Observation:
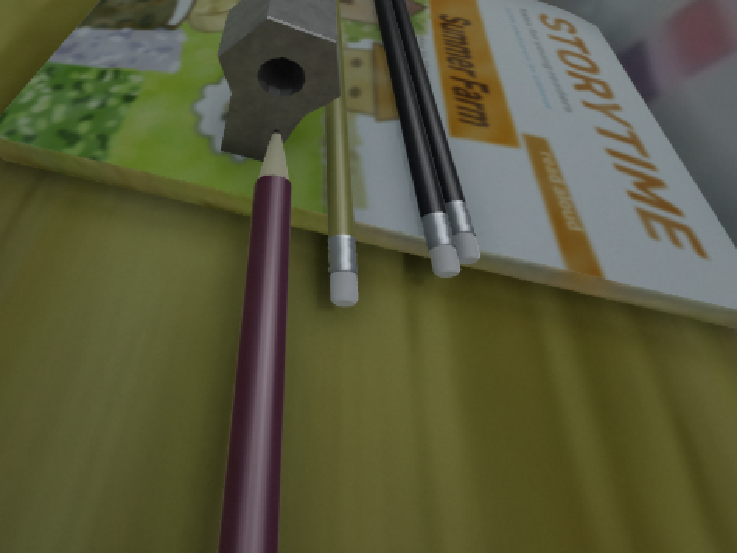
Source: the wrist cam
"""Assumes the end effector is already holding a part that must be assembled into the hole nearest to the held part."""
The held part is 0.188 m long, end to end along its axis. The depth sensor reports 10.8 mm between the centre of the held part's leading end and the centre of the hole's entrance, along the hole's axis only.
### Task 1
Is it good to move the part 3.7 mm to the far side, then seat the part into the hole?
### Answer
Not yet. That move goes the wrong way. Shift the part 3.7 mm to the near side. Then guide it straight in.

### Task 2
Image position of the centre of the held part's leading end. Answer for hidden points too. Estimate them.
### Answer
(277, 122)

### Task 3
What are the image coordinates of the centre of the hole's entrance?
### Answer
(281, 78)

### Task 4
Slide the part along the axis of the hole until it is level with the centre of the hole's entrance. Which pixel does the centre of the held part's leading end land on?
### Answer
(280, 90)
